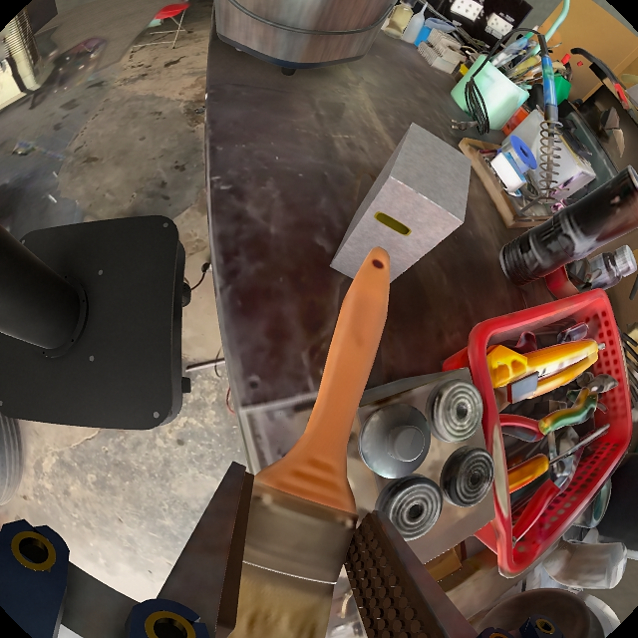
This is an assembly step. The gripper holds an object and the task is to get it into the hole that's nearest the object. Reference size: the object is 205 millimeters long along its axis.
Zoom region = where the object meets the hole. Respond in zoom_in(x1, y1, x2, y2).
zoom_in(280, 160, 510, 390)
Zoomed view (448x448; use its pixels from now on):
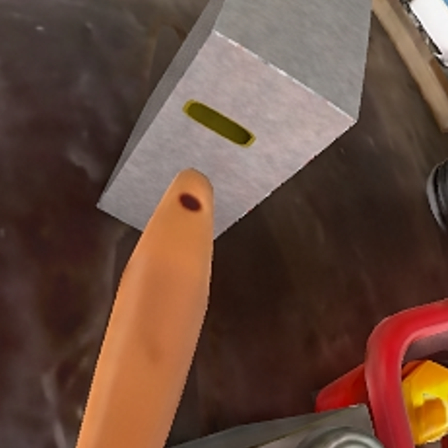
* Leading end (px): [196, 174]
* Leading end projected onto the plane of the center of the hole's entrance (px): [214, 128]
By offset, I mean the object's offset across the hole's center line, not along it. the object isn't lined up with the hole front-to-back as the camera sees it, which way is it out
back, away from the camera
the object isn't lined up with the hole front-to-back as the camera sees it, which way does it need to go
forward, toward the camera
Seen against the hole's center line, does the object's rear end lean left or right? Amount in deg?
4.0° right
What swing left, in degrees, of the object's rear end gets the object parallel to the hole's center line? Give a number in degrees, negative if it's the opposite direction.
4.0
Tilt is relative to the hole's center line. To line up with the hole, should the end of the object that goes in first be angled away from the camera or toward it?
toward
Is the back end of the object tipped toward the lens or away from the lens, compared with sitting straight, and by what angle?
Toward the lens, 15.9°
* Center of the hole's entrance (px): [219, 123]
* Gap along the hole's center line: 18.9 mm
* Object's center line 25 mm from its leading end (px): [181, 233]
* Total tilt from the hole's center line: 16.4°
